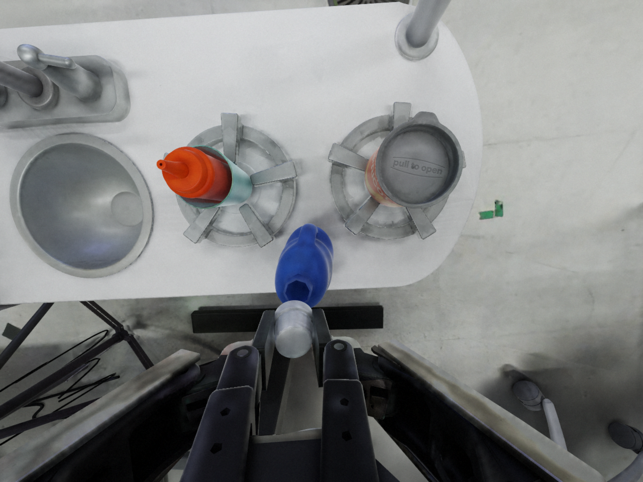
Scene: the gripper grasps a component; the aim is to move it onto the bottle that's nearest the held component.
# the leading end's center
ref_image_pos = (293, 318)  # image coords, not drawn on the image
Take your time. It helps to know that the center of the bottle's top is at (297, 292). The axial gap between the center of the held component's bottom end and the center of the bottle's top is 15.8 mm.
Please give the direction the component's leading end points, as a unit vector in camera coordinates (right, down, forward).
[-0.11, -0.21, 0.97]
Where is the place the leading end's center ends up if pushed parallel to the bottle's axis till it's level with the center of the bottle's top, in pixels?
(296, 307)
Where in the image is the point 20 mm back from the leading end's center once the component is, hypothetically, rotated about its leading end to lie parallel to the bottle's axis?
(288, 336)
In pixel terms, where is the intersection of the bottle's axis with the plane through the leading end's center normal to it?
(294, 301)
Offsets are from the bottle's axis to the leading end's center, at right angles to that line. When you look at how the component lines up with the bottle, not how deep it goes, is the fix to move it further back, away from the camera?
No
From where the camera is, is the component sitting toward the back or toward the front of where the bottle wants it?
back
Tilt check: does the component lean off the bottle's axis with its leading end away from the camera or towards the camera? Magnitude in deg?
Towards, 2°
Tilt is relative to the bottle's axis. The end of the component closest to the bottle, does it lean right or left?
It leans left.
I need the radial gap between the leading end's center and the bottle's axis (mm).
10.8 mm
